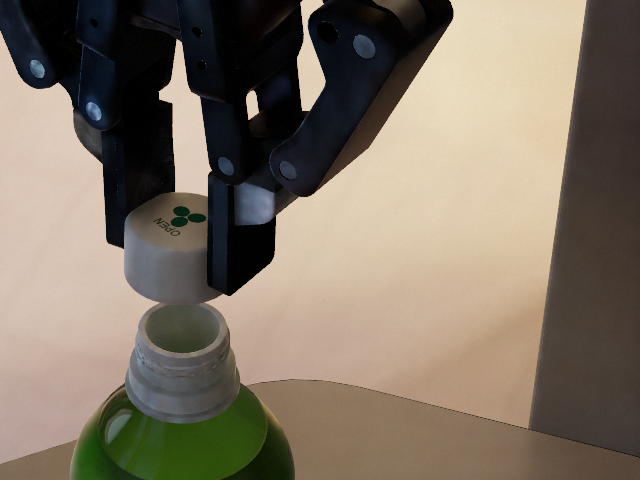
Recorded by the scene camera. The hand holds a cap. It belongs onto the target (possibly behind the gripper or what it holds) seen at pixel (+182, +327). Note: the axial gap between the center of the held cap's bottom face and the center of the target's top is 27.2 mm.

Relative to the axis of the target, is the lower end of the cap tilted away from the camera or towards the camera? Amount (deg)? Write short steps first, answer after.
If it were straight, the cap would be seen about 49° from end-on
It's seen about 55° from end-on
Its rear end leans 55 - 49 = 6° away from the camera, so its lower end points towards the camera
Final answer: towards, 6°
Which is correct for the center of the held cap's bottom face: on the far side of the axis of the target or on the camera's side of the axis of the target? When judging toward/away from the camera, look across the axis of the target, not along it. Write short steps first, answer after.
Lower end at (180, 274), target at (182, 327)
Gap along the axis ≈ 27.2 mm
Pushed straight on, it lands at (180, 349)
Its miss has a component of 22.2 px towards the camera
Scale that way ≈ 2.44 px/mm
Offset = 22.2 / 2.44 = 9.1 mm
Final answer: camera's side
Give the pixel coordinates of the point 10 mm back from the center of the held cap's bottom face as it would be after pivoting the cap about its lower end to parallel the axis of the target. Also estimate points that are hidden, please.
(180, 245)
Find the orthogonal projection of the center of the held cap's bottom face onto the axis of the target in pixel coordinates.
(182, 252)
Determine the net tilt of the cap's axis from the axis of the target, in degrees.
6°
